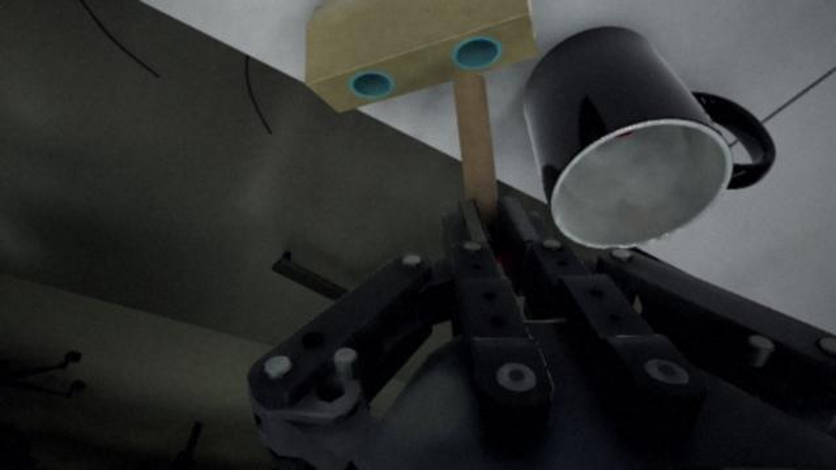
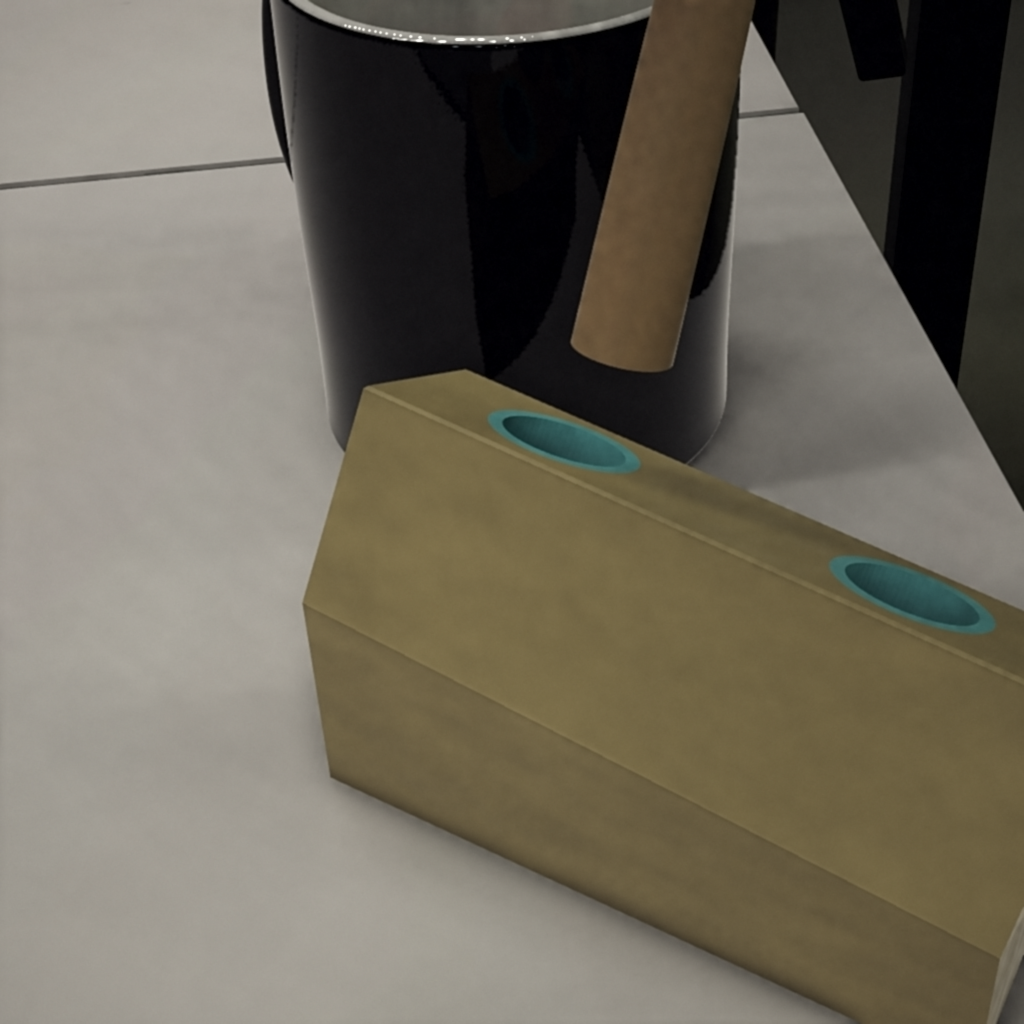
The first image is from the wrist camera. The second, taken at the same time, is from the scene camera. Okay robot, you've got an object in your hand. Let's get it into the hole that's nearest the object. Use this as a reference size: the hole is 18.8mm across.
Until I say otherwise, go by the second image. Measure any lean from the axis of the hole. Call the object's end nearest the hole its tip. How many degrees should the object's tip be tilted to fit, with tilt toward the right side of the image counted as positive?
-5°
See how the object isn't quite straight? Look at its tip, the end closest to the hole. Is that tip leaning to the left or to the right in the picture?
Right
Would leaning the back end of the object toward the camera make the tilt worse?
Yes
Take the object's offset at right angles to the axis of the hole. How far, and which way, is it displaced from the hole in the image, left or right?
4 mm right
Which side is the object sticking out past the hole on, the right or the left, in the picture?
right
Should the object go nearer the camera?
No
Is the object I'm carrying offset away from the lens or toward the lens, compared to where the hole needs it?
It's offset toward the lens.
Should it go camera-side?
No.
